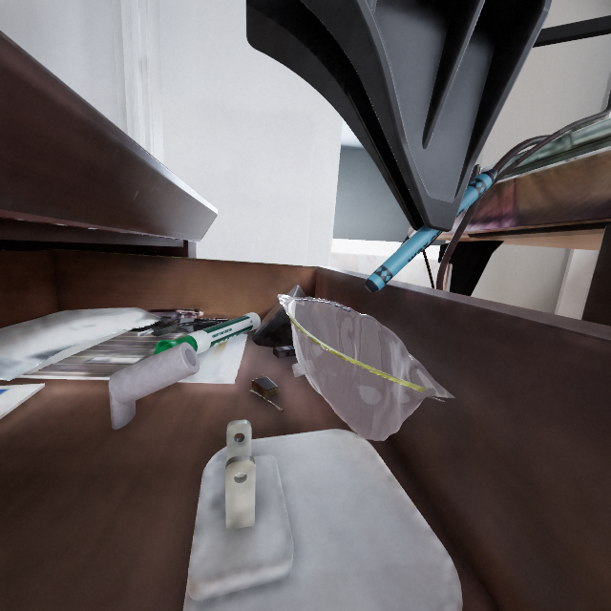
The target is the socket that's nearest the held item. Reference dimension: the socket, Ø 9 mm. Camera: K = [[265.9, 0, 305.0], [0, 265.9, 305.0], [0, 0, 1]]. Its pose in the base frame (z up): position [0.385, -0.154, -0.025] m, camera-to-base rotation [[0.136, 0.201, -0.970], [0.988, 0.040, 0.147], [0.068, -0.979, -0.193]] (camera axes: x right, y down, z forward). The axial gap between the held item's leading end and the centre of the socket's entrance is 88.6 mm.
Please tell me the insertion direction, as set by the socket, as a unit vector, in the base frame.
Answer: [0.00, -0.89, -0.45]
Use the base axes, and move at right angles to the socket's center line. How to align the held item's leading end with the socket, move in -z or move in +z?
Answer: +z
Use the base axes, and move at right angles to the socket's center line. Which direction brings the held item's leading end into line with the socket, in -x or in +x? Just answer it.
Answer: -x
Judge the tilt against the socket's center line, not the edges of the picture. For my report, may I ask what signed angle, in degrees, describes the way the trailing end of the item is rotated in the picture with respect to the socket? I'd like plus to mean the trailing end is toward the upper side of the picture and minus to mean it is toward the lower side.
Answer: +19°
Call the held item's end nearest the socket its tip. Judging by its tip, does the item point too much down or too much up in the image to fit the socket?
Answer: down
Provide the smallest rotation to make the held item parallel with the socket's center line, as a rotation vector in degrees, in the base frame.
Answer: [-18, 2, -4]
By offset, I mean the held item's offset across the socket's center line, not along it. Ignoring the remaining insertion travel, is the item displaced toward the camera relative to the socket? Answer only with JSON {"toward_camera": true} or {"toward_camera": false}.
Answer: {"toward_camera": true}
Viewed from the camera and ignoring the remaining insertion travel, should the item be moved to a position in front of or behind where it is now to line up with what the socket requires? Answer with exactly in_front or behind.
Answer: behind
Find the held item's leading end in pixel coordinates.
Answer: (367, 289)
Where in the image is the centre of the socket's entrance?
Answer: (190, 357)
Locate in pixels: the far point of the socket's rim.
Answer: (194, 355)
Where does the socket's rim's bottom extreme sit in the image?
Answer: (194, 366)
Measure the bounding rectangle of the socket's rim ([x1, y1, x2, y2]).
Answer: [185, 348, 196, 366]
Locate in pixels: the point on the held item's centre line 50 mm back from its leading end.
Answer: (445, 216)
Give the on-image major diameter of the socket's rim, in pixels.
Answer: 19 px
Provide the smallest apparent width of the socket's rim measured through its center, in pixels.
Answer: 8 px
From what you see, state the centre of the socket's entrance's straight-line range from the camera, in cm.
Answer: 13.9 cm
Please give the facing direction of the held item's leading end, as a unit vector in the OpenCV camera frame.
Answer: [-0.73, 0.68, -0.04]
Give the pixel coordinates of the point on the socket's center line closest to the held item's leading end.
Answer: (359, 281)
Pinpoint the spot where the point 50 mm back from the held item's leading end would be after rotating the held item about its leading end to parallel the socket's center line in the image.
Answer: (464, 245)
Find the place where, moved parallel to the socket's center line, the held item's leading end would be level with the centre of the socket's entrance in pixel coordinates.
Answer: (188, 369)
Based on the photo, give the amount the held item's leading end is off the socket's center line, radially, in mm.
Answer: 9.2 mm
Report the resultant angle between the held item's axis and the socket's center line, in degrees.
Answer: 19°
